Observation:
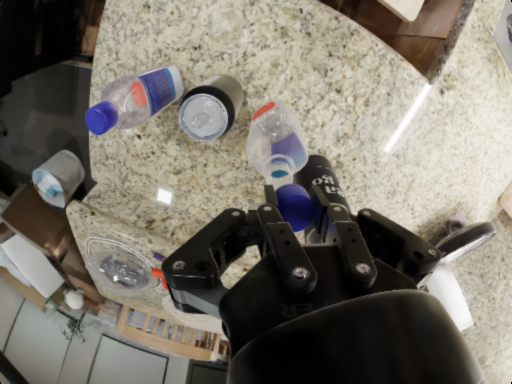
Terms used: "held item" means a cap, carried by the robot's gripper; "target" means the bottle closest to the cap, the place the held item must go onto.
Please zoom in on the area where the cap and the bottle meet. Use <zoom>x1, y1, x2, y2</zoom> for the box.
<zoom>240, 150, 340, 250</zoom>
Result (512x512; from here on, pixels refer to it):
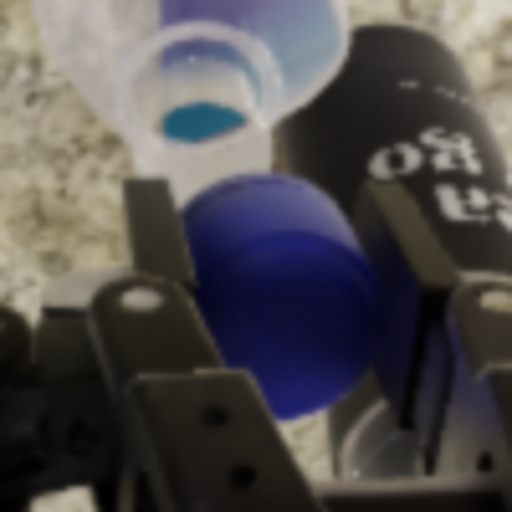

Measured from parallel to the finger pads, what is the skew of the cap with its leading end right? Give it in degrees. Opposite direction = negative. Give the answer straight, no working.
-1

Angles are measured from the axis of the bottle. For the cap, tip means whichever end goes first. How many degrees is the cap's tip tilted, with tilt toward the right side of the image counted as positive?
-6°

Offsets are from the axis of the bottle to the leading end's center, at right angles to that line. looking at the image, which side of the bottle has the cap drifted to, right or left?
right

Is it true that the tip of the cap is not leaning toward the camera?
Yes

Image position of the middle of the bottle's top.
(202, 154)

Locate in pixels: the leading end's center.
(255, 264)

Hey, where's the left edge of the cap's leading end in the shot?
(156, 278)

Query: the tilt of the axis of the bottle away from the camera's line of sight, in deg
35

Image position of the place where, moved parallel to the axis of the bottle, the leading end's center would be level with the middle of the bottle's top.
(241, 142)

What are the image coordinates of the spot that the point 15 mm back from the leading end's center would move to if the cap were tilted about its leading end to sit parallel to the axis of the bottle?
(262, 331)

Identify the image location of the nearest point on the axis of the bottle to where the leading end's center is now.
(211, 277)
